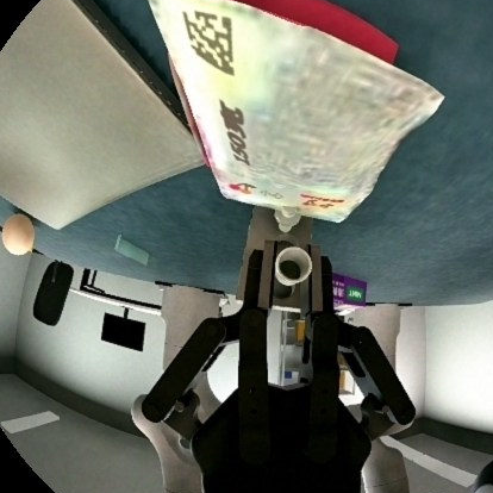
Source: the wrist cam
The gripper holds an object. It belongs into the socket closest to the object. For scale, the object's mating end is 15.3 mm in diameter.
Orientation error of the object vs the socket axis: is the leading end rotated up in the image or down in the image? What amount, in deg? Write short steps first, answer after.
Leading end at (288, 272)
20 mm back along its center line: (293, 265)
If it were straight, that would be at (294, 261)
The difference has a component of 3.3 px down in the image
At about 1.99 px/mm, that's 3.3 / 1.99 = 1.7 mm
Its rear end leans asin(1.7 / 20) = 5° that way, so its leading end points up in the image
Answer: Up, 5°
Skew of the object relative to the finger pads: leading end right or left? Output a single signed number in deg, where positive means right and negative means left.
0
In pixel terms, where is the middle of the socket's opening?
(281, 285)
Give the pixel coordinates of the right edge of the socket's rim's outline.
(295, 285)
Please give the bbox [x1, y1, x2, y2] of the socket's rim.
[267, 271, 295, 298]
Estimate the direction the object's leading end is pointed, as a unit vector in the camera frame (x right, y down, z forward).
[-0.16, 0.31, 0.94]
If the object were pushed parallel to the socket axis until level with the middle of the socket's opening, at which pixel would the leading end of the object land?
(281, 285)
